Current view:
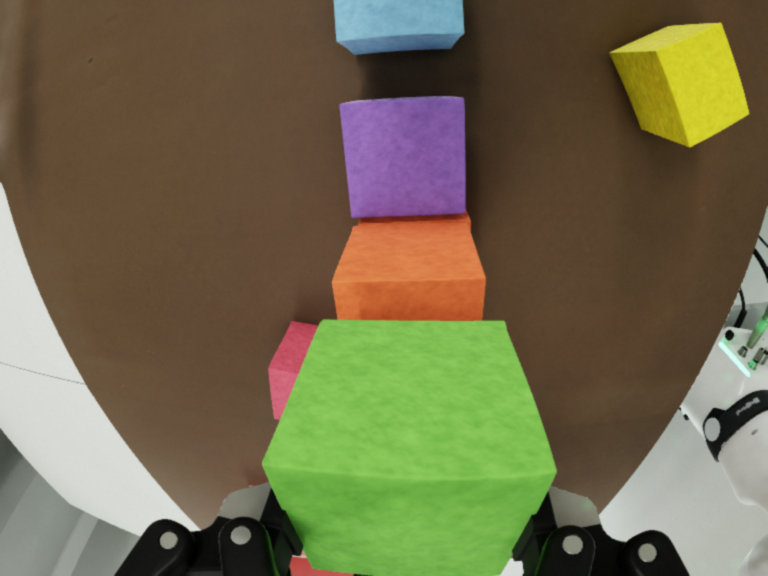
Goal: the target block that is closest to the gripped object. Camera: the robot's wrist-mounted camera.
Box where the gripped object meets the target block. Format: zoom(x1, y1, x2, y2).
zoom(170, 126, 620, 576)
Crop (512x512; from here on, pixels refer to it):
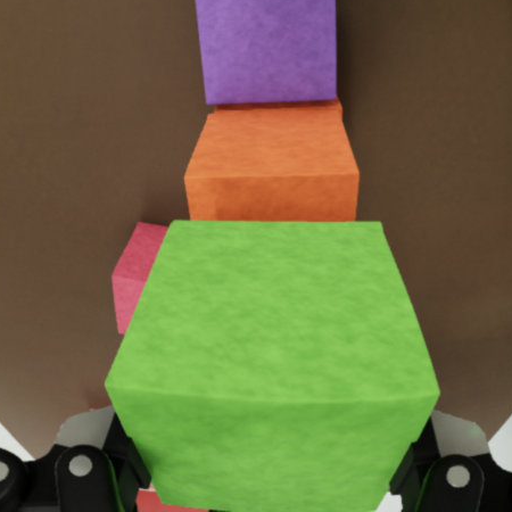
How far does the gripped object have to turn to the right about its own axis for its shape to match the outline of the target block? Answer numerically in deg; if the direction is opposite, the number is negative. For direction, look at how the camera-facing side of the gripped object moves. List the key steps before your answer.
Across its leading end, its midline runs from (184, 297) to (368, 300)
Matched to the target block, that would run from (184, 299) to (369, 298)
So it's rolled about 1° to the right
Answer: -1
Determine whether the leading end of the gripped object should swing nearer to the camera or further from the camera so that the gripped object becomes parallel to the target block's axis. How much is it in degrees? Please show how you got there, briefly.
Leading end at (276, 300)
50 mm back along its center line: (271, 431)
If it were straight, that would be at (274, 439)
The difference has a component of 7.0 px nearer to the camera
At about 1.66 px/mm, that's 7.0 / 1.66 = 4.2 mm
Its tail end leans asin(4.2 / 50) = 5° that way, so its leading end points further from the camera
Answer: 5 deg nearer
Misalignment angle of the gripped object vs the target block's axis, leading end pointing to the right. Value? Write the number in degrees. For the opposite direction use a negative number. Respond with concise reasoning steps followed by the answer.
Leading end at (276, 300)
50 mm back along its center line: (271, 431)
If it were straight, that would be at (274, 439)
The difference has a component of 3.3 px to the left
At about 4.08 px/mm, that's 3.3 / 4.08 = 0.8 mm
Its tail end leans asin(0.8 / 50) = 1° that way, so its leading end points to the right
Answer: 1
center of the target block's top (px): (273, 245)
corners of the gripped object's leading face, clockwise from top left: (173, 218), (381, 220), (356, 360), (194, 357)
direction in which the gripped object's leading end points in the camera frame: [0.08, -0.43, 0.90]
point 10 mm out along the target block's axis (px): (273, 262)
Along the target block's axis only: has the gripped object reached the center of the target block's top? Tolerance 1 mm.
no
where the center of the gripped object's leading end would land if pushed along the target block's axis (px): (276, 245)
